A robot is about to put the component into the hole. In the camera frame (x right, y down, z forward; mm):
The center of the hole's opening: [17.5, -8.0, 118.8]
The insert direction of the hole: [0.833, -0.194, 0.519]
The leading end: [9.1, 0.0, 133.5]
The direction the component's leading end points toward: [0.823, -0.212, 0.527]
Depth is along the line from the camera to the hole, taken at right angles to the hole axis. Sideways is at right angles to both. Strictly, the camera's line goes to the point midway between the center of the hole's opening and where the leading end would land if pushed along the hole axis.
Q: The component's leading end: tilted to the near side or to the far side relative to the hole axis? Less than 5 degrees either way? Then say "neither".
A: neither

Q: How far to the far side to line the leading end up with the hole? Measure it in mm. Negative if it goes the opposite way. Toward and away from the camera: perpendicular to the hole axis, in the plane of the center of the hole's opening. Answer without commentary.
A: -17.6

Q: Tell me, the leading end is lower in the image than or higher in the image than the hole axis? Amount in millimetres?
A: 6.0 mm lower

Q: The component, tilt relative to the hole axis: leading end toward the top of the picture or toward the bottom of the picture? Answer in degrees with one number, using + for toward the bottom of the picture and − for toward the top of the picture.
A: -1
